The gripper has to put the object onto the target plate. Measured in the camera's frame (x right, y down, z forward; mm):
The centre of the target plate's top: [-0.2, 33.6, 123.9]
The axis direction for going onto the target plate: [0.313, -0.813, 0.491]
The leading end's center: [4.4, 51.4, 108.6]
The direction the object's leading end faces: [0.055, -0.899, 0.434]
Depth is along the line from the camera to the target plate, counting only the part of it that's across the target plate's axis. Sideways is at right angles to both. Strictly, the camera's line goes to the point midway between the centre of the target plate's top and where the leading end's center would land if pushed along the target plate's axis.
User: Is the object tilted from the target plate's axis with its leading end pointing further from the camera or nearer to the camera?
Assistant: nearer
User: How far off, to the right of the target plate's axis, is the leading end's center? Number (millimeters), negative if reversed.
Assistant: 11.4
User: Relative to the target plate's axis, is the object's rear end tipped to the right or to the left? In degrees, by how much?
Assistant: right, 15 degrees
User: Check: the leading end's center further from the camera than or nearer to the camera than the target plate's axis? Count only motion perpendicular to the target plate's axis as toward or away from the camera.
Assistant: nearer
